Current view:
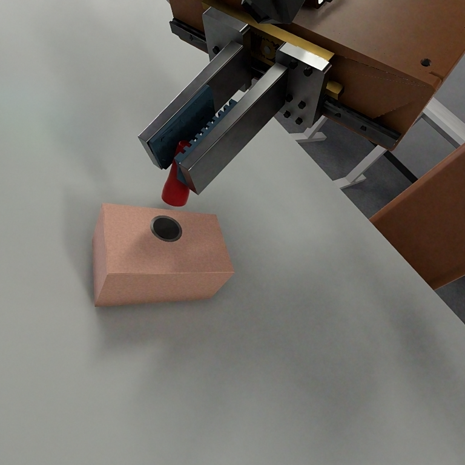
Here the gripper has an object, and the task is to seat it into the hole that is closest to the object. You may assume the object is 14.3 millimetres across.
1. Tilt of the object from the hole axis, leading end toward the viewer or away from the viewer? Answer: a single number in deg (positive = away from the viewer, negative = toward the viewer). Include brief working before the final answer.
Leading end at [174, 199]
30 mm back along its center line: [187, 149]
If it were straight, that would be at [195, 158]
The difference has a component of 4.8 px away from the viewer
At about 1.15 px/mm, that's 4.8 / 1.15 = 4.2 mm
Its top leans asin(4.2 / 30) = 8° that way, so its leading end points toward the viewer
=> -8
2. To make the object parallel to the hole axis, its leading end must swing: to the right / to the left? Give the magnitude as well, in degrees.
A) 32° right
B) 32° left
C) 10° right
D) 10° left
D
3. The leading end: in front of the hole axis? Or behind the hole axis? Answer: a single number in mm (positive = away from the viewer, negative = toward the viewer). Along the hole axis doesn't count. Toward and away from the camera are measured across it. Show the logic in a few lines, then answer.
Leading end at [174, 199], hole at [166, 228]
Gap along the axis ≈ 18.6 mm
Pushed straight in, it lands at [163, 219]
Its miss has a component of 6.2 px away from the viewer
Scale that way ≈ 1.26 px/mm
Offset = 6.2 / 1.26 = 4.9 mm
=> 4.9
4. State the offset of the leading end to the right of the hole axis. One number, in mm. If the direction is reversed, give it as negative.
-3.8
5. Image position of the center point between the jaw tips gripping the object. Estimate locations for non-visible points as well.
[170, 165]
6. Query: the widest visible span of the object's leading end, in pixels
27 px
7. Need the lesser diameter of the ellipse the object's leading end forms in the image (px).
14 px
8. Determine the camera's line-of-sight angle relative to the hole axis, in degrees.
42°
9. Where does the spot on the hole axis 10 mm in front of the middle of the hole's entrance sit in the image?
[172, 217]
